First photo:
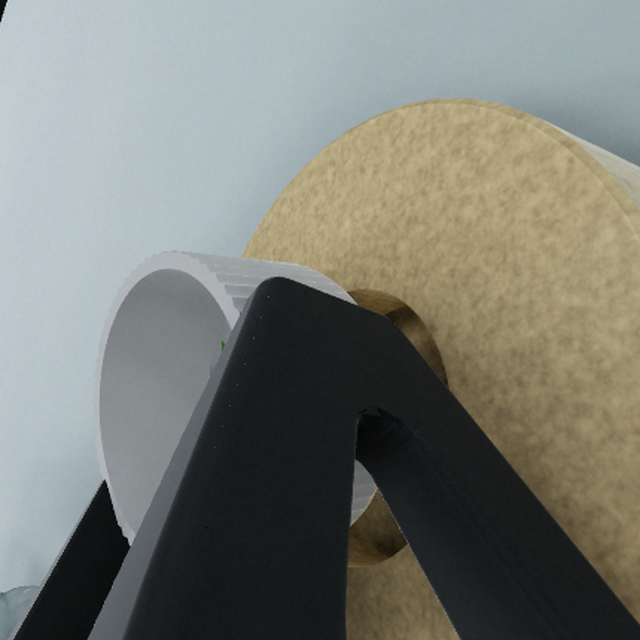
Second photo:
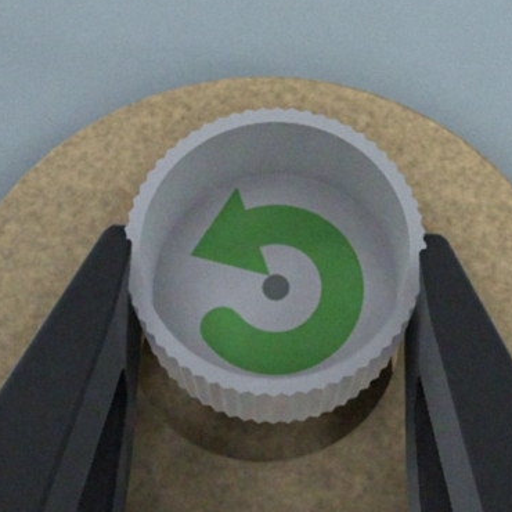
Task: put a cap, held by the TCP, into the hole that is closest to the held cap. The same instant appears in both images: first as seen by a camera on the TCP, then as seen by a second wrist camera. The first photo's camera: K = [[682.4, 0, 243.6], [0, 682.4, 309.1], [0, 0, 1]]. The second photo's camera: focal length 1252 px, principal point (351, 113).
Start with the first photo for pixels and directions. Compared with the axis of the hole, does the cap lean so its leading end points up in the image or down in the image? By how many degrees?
up, 8°
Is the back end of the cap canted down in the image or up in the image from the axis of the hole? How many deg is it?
down, 8°
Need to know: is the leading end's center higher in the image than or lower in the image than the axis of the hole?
higher
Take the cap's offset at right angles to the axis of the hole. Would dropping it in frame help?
Yes
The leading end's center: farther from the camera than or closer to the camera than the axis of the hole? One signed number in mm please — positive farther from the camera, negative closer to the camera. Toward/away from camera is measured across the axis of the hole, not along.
-0.3
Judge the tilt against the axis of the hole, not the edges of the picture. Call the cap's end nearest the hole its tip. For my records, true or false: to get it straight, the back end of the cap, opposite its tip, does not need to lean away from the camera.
False
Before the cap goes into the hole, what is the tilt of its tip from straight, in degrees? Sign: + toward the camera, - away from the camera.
-6°
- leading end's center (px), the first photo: (292, 402)
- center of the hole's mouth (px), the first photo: (345, 422)
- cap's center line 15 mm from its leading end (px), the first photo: (179, 410)
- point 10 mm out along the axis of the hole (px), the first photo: (276, 415)
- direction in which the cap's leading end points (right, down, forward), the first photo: [0.80, 0.03, 0.60]
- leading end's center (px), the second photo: (275, 291)
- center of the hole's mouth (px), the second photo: (265, 331)
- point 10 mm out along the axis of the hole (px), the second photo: (265, 293)
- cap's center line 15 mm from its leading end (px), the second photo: (275, 250)
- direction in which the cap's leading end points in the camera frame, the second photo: [-0.05, 0.42, 0.91]
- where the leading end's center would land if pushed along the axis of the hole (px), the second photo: (275, 322)
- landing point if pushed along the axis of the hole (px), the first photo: (348, 408)
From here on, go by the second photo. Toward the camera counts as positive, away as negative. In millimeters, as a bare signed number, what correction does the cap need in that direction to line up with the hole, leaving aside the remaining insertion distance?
1.1
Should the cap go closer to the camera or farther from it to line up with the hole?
Closer
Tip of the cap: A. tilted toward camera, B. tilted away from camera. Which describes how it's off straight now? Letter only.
B
